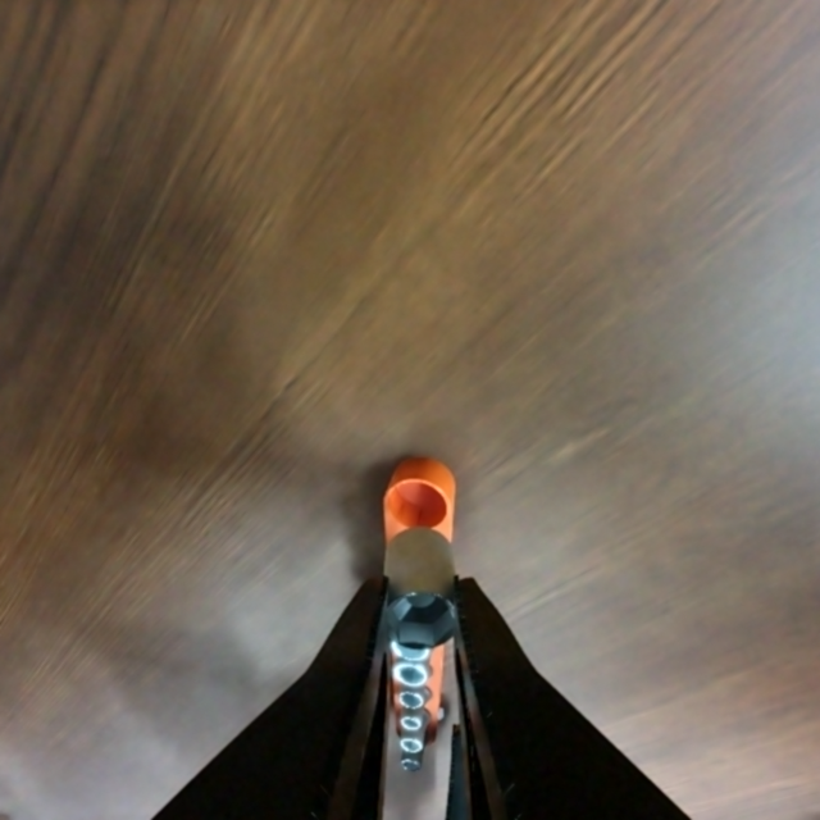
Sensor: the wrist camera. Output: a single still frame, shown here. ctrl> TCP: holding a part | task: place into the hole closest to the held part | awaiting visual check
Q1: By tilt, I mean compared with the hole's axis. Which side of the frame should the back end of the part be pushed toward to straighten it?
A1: Left
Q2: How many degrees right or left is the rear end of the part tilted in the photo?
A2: 9° right.
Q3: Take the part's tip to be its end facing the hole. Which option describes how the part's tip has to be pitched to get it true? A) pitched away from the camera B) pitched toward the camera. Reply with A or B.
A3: B
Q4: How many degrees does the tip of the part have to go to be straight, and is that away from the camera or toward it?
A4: 7°, toward the camera
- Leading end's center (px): (419, 553)
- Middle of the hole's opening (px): (417, 506)
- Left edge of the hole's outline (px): (388, 498)
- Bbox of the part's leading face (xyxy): [385, 525, 452, 579]
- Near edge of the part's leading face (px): (425, 525)
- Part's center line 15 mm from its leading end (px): (420, 600)
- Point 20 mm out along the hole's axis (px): (403, 560)
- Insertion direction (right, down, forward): [0.18, -0.44, 0.88]
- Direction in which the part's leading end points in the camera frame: [0.00, -0.37, 0.93]
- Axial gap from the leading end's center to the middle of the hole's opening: 17.7 mm
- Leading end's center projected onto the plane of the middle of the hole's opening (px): (429, 506)
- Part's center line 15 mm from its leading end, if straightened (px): (407, 605)
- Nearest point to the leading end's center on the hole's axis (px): (404, 553)
